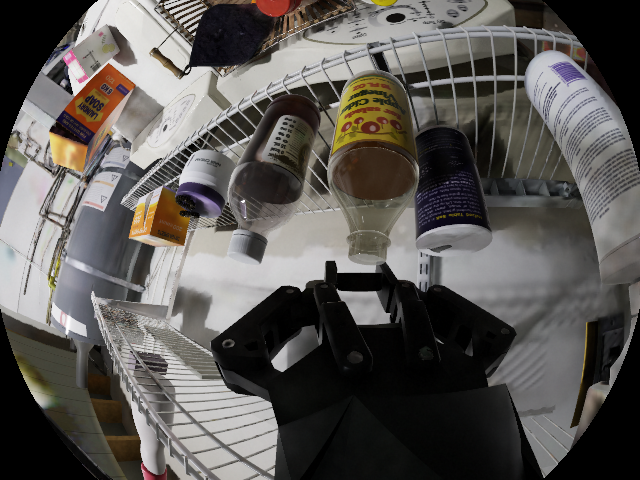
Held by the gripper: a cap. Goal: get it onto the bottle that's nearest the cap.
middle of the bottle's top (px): [366, 260]
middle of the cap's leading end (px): [359, 273]
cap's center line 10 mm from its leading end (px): [359, 288]
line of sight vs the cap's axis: 88.6 degrees
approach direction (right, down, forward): [0.16, -0.92, 0.35]
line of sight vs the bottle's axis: 72.9 degrees
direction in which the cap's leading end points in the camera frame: [0.02, -0.99, 0.17]
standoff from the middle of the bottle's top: 6 mm
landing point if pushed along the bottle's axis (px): [360, 264]
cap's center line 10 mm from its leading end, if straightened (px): [357, 287]
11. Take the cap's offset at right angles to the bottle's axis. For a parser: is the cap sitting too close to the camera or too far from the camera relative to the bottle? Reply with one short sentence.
It is too far from the camera.
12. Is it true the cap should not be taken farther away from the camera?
Yes
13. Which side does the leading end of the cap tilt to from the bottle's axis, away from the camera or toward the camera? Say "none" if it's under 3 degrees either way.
toward
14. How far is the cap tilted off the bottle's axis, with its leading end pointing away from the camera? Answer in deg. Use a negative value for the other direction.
-12.3
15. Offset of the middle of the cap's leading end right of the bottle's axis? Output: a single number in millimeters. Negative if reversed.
-4
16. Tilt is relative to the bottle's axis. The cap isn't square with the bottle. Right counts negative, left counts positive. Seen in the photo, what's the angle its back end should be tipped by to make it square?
6.3°
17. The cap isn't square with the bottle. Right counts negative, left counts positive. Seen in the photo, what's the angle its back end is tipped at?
-6.3°
